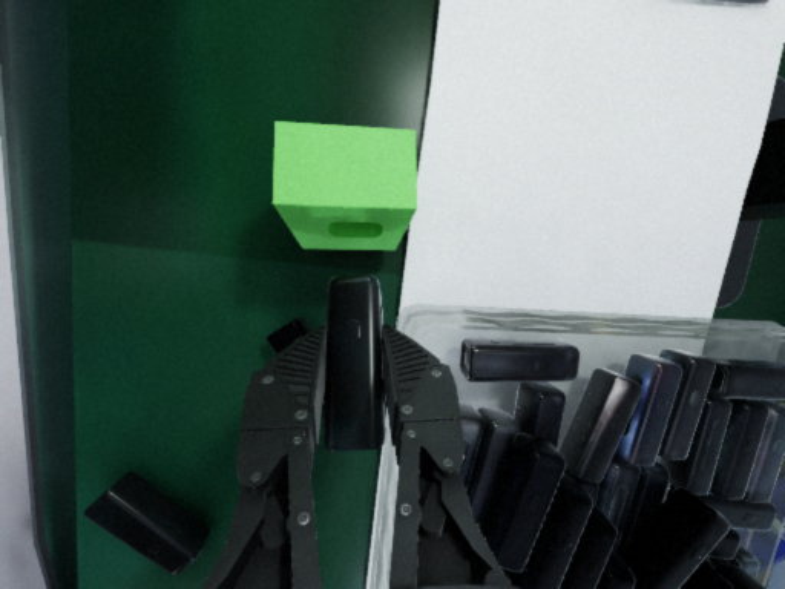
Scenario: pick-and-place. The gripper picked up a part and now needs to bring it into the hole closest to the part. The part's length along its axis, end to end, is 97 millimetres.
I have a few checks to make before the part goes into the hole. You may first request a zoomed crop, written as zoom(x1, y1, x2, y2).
zoom(180, 190, 490, 500)
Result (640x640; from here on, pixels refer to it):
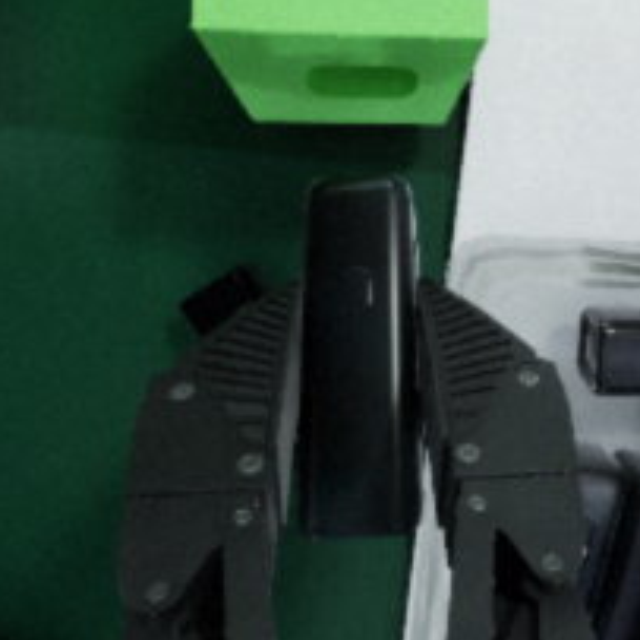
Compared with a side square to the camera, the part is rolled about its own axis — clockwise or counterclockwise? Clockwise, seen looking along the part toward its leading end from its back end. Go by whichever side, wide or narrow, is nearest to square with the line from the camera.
Counterclockwise
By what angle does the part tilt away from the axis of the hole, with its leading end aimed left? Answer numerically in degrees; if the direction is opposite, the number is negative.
0
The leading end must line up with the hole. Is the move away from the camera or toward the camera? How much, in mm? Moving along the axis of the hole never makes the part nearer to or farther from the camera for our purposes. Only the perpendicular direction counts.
Hard to tell from this view: probably between 4.0 mm toward and 10.0 mm away. I'd look again from closer, or from another side.
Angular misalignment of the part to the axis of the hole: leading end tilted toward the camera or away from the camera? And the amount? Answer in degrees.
Away, 15°
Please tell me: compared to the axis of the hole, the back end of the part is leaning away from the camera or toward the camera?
Toward
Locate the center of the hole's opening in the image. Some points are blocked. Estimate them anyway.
(362, 83)
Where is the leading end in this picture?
(362, 190)
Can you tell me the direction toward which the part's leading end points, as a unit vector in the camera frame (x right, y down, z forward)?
[-0.05, -0.93, 0.35]
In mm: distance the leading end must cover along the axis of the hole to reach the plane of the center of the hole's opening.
34.2 mm
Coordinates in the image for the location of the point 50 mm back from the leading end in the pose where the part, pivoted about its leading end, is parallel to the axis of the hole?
(362, 352)
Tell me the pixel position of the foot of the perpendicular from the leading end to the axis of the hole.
(362, 190)
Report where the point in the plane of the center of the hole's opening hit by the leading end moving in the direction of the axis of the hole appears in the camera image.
(362, 83)
